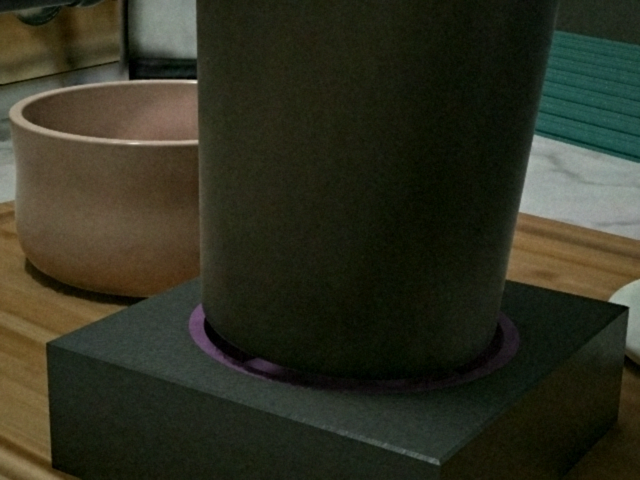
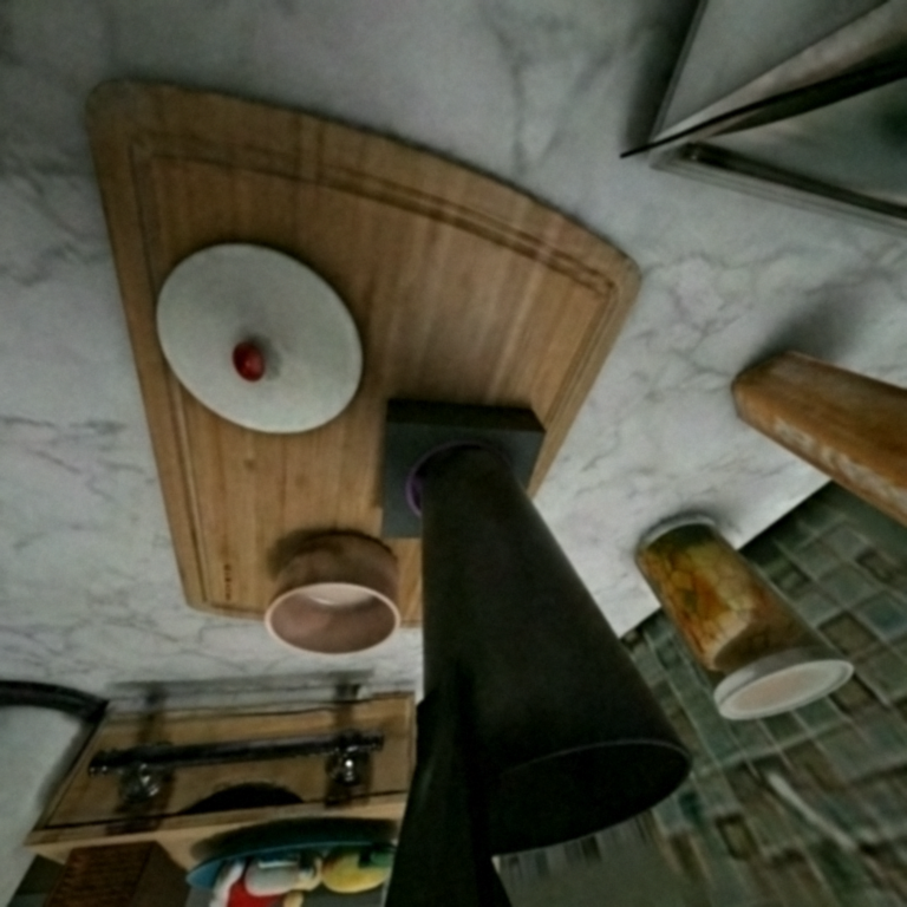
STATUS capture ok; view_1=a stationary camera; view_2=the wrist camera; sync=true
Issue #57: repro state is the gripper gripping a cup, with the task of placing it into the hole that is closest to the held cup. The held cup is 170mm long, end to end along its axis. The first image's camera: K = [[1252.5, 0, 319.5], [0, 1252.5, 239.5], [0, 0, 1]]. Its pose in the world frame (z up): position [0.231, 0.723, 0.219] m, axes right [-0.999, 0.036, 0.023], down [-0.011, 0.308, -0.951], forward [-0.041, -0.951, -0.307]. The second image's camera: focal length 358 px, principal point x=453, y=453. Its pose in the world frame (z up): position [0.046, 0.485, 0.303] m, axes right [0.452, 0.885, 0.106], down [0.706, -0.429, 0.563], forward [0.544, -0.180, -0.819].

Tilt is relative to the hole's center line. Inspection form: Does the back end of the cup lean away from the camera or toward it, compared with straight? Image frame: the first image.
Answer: The back end leans 3° toward the camera.

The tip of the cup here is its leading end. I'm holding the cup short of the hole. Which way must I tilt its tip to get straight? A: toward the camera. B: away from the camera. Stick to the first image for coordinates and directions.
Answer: A

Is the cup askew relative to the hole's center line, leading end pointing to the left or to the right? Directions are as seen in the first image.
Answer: Left

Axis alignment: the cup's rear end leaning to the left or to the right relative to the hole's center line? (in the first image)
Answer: Right

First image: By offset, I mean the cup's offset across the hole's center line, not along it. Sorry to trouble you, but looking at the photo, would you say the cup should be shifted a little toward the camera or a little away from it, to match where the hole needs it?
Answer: away
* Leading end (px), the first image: x=347, y=316
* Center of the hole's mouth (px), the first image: x=353, y=325
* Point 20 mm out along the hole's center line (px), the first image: x=355, y=249
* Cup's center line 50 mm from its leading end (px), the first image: x=362, y=119
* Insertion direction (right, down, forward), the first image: [-0.02, 0.95, 0.31]
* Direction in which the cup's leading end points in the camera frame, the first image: [-0.07, 0.93, 0.36]
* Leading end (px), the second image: x=468, y=491
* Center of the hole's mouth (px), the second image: x=460, y=488
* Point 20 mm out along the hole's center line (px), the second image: x=464, y=507
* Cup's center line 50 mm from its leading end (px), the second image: x=482, y=540
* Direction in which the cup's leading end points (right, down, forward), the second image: [-0.14, -0.51, 0.85]
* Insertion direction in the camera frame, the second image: [-0.11, -0.56, 0.82]
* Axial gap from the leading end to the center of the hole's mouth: 4 mm
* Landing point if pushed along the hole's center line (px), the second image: x=467, y=487
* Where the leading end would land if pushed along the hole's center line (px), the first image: x=346, y=332
